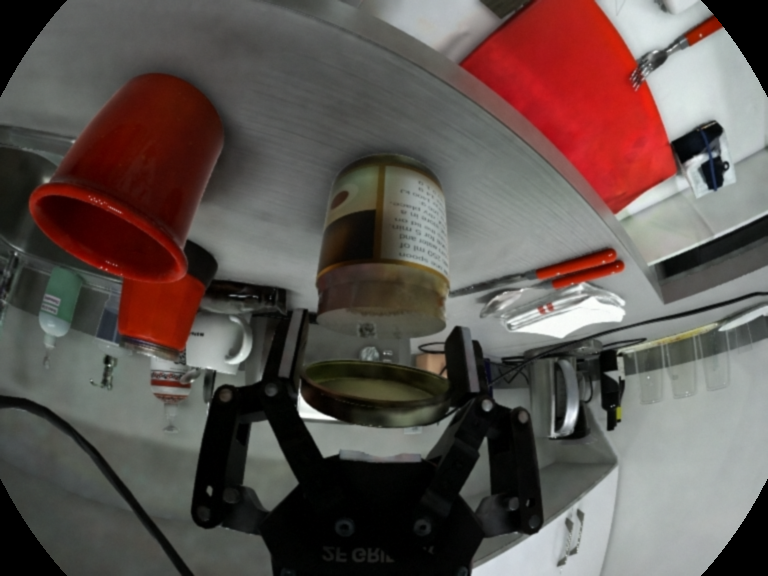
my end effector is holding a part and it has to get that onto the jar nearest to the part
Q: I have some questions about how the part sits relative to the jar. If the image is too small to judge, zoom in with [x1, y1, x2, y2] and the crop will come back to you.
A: [240, 230, 530, 520]
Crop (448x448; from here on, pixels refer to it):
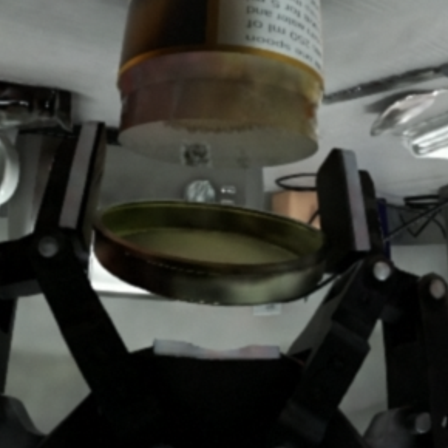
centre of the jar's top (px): (217, 149)
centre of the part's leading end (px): (212, 226)
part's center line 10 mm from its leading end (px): (209, 255)
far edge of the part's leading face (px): (215, 202)
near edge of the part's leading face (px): (206, 265)
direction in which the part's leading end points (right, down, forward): [0.11, -0.99, 0.04]
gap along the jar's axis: 26.3 mm
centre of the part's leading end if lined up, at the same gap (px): (214, 227)
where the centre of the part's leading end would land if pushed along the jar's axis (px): (216, 145)

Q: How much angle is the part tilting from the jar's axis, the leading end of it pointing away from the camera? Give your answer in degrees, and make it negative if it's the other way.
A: -19

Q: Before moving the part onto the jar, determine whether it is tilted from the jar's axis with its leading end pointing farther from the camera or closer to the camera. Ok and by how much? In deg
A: closer, 19°

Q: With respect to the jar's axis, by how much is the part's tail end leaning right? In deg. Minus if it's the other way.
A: -4

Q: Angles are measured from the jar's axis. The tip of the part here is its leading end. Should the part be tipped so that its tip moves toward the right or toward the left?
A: Its tip should move toward the left.

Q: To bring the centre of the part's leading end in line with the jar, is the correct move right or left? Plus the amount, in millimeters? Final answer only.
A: right, 0.5 mm

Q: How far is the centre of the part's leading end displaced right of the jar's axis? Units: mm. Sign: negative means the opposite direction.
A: -0.5

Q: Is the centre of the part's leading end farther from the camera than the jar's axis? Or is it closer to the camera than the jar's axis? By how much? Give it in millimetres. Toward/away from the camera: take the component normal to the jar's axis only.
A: Can't tell exactly from this view: probably between 12.0 mm closer and 2.0 mm closer. A closer look or another angle would help.
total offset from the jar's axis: 4.7 mm
